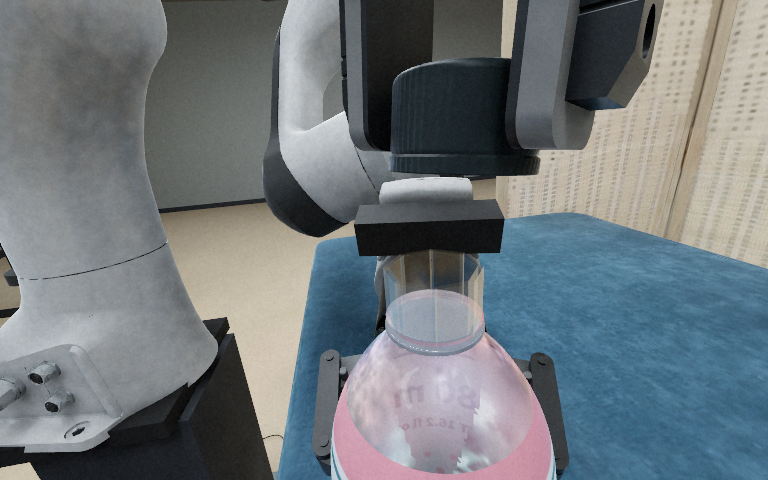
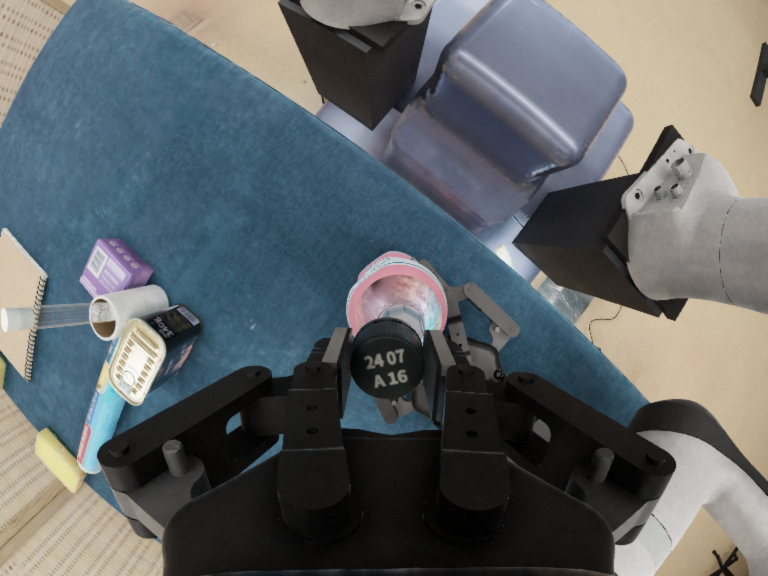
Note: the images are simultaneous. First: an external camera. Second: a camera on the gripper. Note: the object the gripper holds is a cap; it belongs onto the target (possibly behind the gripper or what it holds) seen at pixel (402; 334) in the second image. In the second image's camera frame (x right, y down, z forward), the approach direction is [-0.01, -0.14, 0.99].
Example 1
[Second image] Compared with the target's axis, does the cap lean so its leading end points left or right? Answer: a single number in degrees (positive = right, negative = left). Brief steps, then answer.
Leading end at (387, 349)
10 mm back along its center line: (387, 359)
If it were straight, that would be at (387, 357)
The difference has a component of 0.8 px left
At about 2.4 px/mm, that's 0.8 / 2.4 = 0.3 mm
Its back end leans asin(0.3 / 10) = 2° that way, so its leading end points right
Answer: 2
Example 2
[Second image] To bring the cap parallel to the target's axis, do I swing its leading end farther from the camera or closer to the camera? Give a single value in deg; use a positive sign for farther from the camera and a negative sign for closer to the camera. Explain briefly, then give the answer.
If it were straight, the cap would be seen about 18° from end-on
It's seen about 24° from end-on
Its back end leans 24 - 18 = 6° farther from the camera, so its leading end points closer to the camera
Answer: 6
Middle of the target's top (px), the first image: (432, 266)
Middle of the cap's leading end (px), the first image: (459, 172)
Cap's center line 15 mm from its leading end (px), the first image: (465, 97)
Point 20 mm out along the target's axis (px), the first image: (430, 189)
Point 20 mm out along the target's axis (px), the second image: (404, 346)
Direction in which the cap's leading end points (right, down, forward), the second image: [0.01, -0.26, 0.97]
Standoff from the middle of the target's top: 24.3 mm
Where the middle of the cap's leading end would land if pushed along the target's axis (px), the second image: (386, 335)
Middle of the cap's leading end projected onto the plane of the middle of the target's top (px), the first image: (459, 273)
